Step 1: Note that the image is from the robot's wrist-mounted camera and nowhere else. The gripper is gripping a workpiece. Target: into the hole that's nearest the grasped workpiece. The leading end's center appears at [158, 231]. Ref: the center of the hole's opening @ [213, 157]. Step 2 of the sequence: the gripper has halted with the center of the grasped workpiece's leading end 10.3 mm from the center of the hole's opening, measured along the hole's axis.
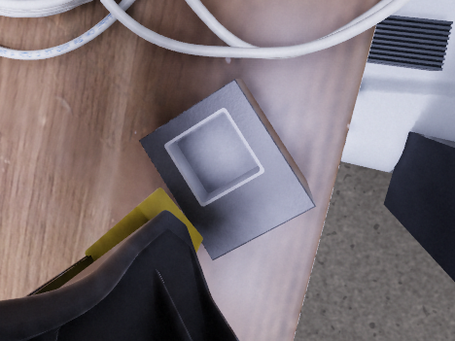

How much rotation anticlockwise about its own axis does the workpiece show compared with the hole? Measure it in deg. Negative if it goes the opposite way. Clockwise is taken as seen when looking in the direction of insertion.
9
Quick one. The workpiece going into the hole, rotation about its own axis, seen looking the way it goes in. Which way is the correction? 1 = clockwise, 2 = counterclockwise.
1
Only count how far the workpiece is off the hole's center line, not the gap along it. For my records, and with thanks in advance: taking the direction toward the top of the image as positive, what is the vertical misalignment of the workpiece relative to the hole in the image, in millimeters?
-27 mm
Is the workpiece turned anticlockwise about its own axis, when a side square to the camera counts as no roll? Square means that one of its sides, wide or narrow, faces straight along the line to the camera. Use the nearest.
no
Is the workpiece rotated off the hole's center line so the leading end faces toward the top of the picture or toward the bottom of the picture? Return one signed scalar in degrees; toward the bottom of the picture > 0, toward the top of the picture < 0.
2
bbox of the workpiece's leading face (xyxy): [115, 185, 204, 276]
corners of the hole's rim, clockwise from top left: [167, 146], [223, 110], [261, 170], [202, 203]
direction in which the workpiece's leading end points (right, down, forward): [0.21, -0.04, 0.98]
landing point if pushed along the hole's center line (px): [166, 221]
